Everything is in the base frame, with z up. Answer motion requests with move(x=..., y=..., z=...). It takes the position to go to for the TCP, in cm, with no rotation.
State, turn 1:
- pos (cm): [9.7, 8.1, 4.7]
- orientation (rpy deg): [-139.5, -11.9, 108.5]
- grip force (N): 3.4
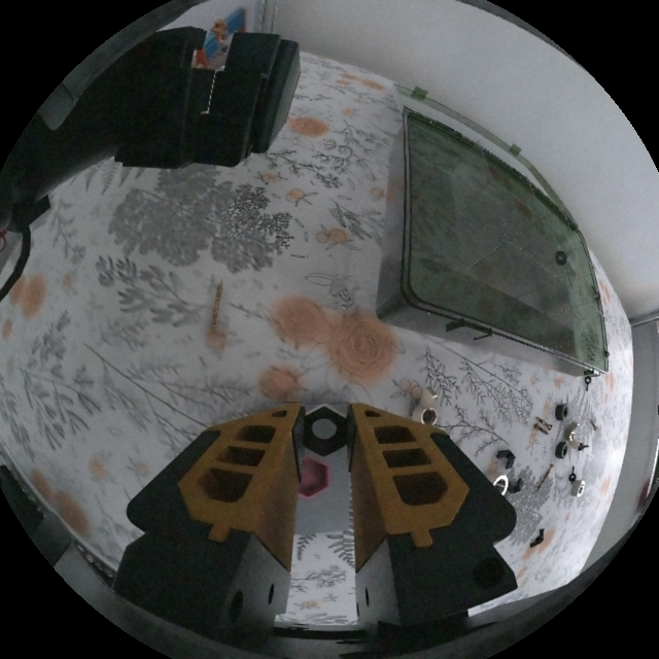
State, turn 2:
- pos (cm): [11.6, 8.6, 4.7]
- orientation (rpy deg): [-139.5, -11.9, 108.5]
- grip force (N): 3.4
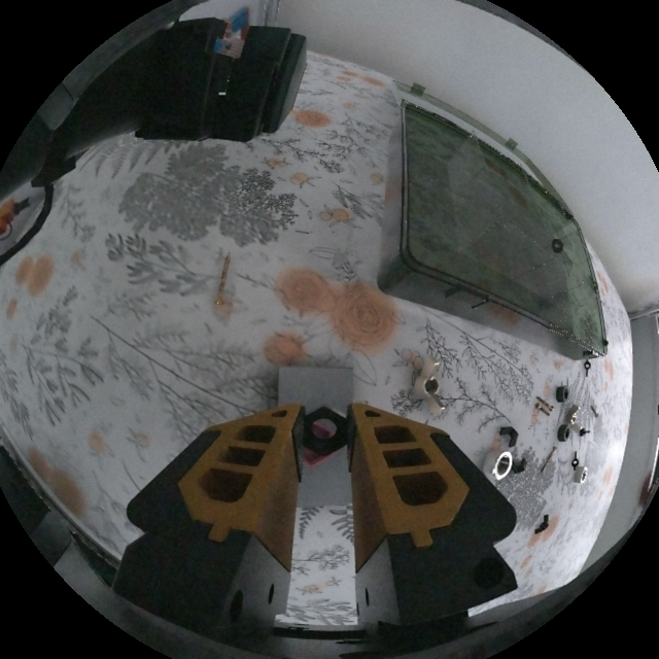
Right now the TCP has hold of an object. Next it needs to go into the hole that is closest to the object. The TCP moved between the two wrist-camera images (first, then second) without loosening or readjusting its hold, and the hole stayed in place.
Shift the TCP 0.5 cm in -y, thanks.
move(x=11.6, y=8.1, z=4.7)
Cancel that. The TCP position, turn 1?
[9.7, 8.1, 4.7]
